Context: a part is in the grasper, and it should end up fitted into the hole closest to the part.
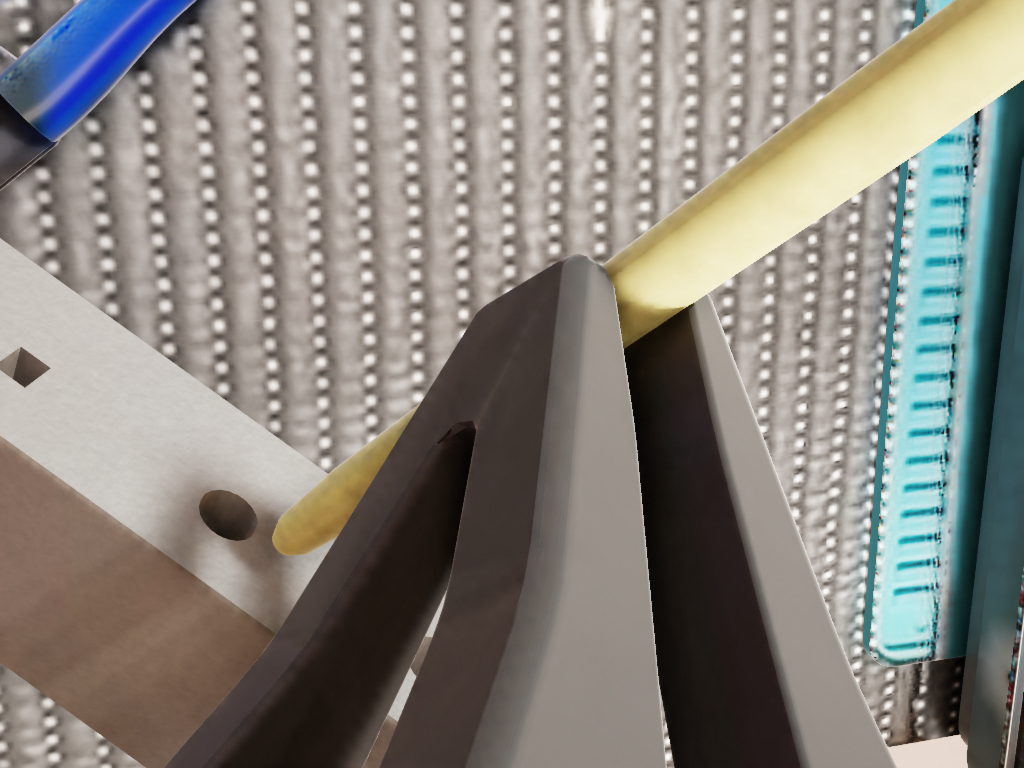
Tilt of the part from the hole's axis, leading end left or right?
Left

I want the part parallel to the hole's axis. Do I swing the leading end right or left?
Right

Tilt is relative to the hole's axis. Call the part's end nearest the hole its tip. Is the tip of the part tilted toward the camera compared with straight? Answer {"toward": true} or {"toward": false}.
{"toward": false}

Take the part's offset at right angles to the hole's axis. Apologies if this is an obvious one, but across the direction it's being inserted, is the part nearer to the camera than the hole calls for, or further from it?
nearer

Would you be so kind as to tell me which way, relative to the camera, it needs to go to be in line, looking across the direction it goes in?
Away from the camera

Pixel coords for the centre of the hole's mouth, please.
(228, 514)

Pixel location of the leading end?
(283, 542)

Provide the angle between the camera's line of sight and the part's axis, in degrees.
33

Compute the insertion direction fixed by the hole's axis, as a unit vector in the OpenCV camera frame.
[-0.44, 0.62, 0.65]

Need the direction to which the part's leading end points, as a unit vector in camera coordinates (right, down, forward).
[-0.59, 0.42, 0.69]

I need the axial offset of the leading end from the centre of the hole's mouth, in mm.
6.3

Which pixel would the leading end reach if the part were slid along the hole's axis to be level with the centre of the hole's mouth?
(267, 571)

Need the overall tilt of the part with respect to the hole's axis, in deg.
14
